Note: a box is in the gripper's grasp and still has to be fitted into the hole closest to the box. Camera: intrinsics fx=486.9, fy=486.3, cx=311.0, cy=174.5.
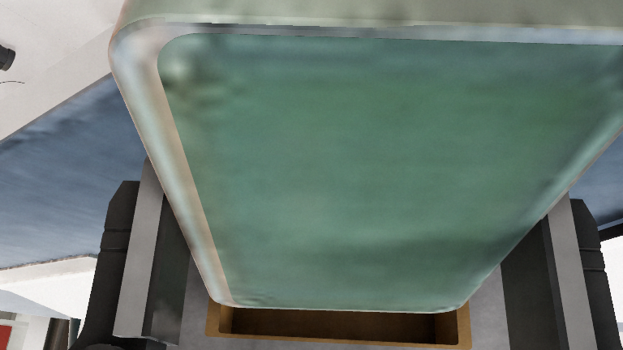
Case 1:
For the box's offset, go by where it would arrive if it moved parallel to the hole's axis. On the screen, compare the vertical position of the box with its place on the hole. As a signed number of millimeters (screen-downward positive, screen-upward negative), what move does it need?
+6.0 mm

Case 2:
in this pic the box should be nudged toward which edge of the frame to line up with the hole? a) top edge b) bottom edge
b

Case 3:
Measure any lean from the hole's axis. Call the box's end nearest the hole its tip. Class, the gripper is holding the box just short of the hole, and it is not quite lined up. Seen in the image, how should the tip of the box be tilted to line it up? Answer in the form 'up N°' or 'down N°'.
up 9°

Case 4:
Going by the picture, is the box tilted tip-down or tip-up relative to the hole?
tip-down

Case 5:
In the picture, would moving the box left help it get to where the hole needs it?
No

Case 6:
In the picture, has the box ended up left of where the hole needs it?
Yes
